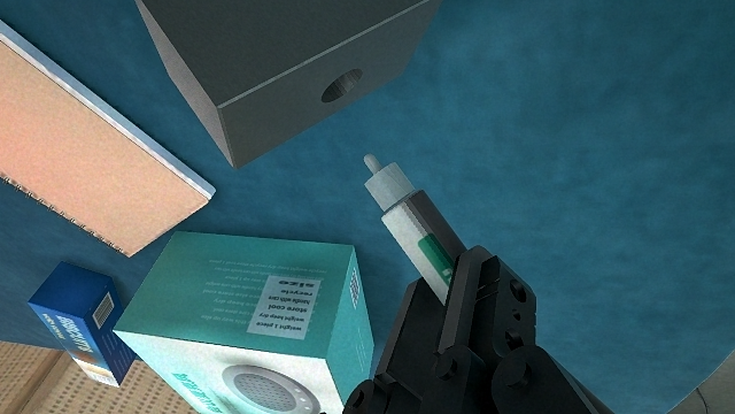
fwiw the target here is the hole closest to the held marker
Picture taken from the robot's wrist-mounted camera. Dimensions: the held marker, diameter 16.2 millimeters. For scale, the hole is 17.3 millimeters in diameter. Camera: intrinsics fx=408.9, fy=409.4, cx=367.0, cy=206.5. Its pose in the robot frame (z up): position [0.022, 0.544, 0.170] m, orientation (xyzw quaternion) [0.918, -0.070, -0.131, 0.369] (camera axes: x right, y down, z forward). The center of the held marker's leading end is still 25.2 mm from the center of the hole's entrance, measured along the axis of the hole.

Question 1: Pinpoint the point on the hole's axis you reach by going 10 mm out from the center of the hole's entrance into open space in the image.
(358, 109)
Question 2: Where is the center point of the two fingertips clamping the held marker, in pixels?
(461, 299)
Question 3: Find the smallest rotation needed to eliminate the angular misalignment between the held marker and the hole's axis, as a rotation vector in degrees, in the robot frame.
[0, 0, -1]
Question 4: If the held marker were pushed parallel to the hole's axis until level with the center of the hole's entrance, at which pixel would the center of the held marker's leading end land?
(320, 92)
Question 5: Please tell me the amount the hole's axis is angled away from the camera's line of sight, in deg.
71
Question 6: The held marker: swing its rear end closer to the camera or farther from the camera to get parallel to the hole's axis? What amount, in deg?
1° farther
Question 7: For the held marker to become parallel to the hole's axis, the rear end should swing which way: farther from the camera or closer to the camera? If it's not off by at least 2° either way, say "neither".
neither
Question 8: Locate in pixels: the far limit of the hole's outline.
(346, 93)
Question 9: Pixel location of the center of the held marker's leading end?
(366, 154)
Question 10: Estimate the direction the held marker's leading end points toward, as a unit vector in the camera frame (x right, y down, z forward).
[-0.58, -0.81, 0.07]
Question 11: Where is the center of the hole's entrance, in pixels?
(341, 86)
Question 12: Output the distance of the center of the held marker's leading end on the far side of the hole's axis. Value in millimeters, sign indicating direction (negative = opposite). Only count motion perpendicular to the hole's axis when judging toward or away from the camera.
-7.9
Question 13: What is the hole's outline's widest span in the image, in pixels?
51
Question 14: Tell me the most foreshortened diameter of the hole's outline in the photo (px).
17
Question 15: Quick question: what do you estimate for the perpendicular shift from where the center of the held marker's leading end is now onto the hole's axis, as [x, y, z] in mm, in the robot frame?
[4.1, -3.3, -9.0]
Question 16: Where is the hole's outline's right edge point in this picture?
(362, 70)
